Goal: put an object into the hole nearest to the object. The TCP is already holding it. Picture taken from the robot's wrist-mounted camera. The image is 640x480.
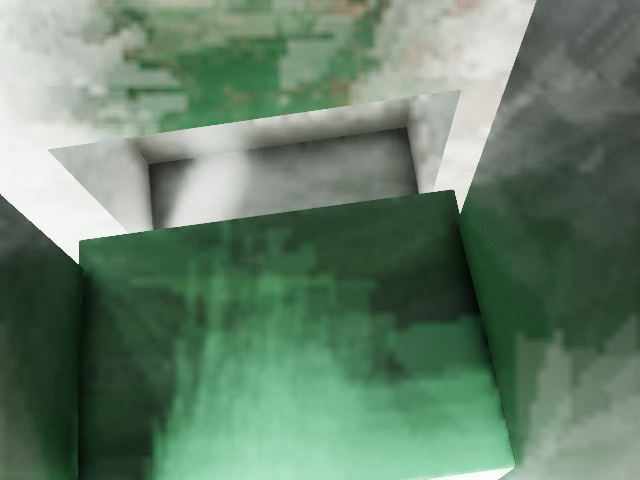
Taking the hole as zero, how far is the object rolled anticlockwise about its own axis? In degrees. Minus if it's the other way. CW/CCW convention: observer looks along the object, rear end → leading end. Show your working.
Across its leading end, its midline runs from (132, 303) to (437, 261)
Matched to the hole, that would run from (132, 303) to (437, 260)
So it's rolled about 0°
Answer: 0
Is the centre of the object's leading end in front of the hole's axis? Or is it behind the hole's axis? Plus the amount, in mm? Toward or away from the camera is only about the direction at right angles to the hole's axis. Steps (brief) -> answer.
Leading end at (285, 282), hole at (275, 193)
Gap along the axis ≈ 11.5 mm
Pushed straight in, it lands at (273, 192)
Its miss has a component of 0.7 px toward the viewer
Scale that way ≈ 2.84 px/mm
Offset = 0.7 / 2.84 = 0.2 mm
Answer: 0.2 mm in front
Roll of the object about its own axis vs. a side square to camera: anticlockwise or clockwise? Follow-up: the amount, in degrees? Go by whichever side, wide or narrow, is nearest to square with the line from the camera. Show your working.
Across its leading end, its midline runs from (132, 303) to (437, 261)
Square to the camera, that would run from (130, 300) to (436, 264)
So it's rolled about 3° anticlockwise
Answer: 3 degrees anticlockwise
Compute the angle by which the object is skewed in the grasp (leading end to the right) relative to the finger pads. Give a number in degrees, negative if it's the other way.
0
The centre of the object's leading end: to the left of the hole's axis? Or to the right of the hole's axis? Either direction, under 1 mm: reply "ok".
ok
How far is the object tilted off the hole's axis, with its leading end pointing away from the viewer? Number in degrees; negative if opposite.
7
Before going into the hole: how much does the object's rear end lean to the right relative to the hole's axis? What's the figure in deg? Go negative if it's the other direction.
-1
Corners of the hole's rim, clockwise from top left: (46, 149), (461, 89), (424, 221), (155, 260)
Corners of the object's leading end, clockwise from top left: (77, 239), (455, 187), (426, 311), (169, 346)
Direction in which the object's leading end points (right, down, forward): [-0.12, -0.91, 0.40]
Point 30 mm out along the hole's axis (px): (306, 440)
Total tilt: 7 degrees
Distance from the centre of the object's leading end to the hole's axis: 0.3 mm
